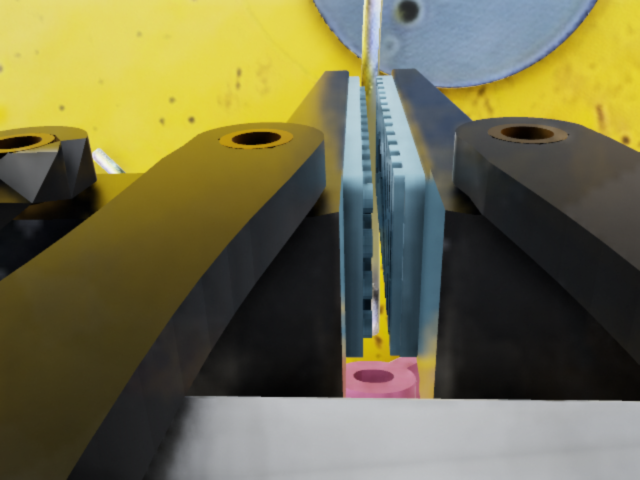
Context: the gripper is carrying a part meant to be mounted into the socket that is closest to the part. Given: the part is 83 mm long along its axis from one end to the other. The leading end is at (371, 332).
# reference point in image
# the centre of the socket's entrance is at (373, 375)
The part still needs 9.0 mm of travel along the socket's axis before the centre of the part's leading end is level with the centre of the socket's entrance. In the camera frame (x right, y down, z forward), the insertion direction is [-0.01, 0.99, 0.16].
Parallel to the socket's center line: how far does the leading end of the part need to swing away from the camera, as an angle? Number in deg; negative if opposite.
-16
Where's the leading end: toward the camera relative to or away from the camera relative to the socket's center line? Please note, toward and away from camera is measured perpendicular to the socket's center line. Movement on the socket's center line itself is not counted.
Away
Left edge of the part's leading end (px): (364, 332)
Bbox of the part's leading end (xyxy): [364, 328, 378, 336]
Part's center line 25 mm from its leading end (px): (373, 233)
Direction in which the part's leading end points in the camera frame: [0.02, 0.91, 0.42]
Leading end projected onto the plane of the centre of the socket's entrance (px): (370, 369)
